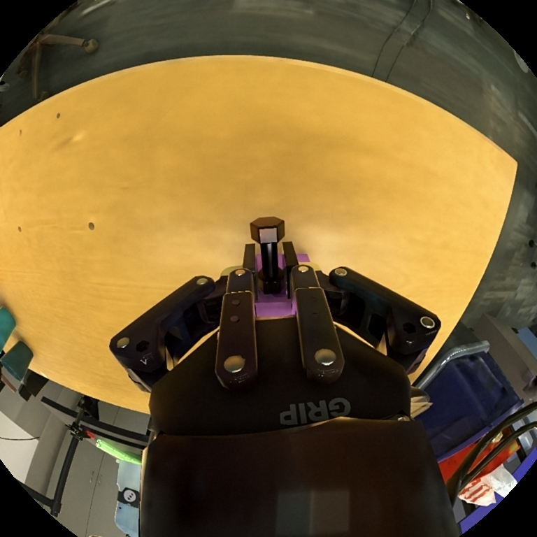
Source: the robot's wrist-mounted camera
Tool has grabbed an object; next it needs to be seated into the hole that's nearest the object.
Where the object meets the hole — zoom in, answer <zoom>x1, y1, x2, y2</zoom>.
<zoom>210, 160, 360, 310</zoom>
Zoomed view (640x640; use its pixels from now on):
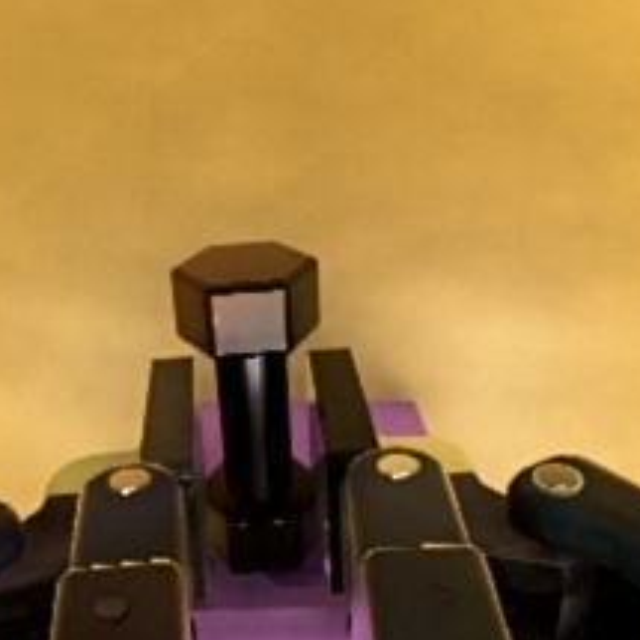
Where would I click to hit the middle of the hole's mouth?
[313, 542]
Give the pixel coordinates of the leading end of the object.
[263, 542]
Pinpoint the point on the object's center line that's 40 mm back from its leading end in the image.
[248, 320]
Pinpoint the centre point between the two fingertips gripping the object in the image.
[254, 409]
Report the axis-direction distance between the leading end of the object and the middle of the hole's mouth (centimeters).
0.1 cm
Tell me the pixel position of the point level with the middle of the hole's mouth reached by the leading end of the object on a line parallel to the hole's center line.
[263, 550]
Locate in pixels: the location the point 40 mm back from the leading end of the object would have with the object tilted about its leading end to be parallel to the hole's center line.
[268, 316]
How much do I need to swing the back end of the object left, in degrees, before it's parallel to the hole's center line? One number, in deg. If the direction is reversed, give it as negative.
-4.2
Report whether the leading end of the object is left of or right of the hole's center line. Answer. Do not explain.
Left
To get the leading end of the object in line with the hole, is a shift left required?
No
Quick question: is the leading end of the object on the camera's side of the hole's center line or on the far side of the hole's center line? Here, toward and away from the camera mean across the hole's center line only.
Camera's side
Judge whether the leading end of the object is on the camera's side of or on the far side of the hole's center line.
Camera's side
